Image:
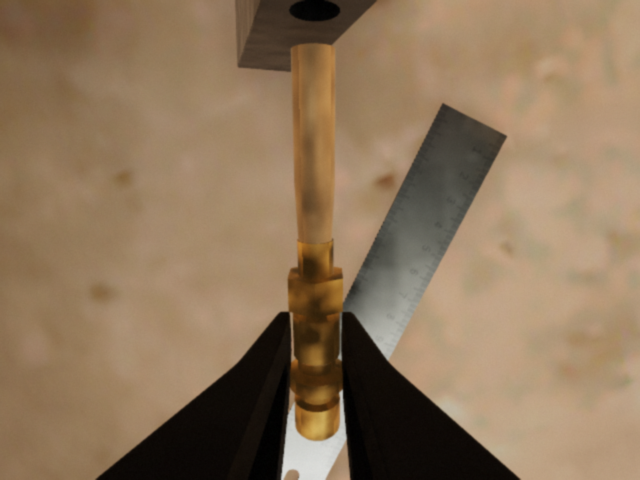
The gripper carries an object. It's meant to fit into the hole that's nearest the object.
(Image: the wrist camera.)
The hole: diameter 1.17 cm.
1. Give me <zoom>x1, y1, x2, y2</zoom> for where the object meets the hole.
<zoom>230, 0, 470, 240</zoom>
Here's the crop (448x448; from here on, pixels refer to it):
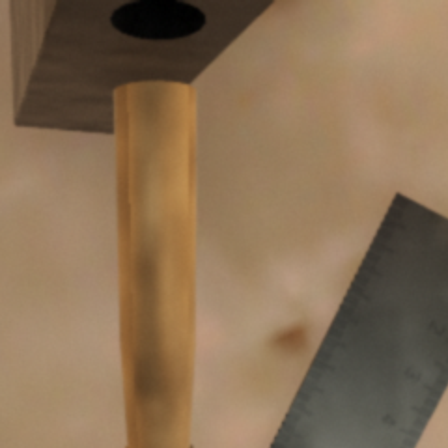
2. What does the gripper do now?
Tilt the object's rear end 5 deg nearer to the camera, pivoting on its leading end. Move the object 3 mm nearer to the camera. Then guide it straight in.
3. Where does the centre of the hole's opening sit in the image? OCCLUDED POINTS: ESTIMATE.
(158, 20)
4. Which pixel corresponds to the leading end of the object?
(155, 91)
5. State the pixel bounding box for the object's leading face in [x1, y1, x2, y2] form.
[114, 81, 196, 100]
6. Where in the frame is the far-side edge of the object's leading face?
(155, 100)
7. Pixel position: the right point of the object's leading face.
(196, 91)
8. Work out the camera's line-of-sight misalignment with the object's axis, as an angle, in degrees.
78
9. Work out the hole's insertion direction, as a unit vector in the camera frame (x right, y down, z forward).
[0.00, -0.99, -0.17]
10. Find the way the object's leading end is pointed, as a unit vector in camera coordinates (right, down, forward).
[-0.01, -0.97, -0.25]
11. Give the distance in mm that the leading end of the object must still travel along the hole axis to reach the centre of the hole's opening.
7 mm
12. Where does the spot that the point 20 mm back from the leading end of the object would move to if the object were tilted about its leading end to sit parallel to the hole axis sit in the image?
(155, 251)
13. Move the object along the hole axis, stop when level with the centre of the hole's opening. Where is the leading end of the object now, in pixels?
(155, 30)
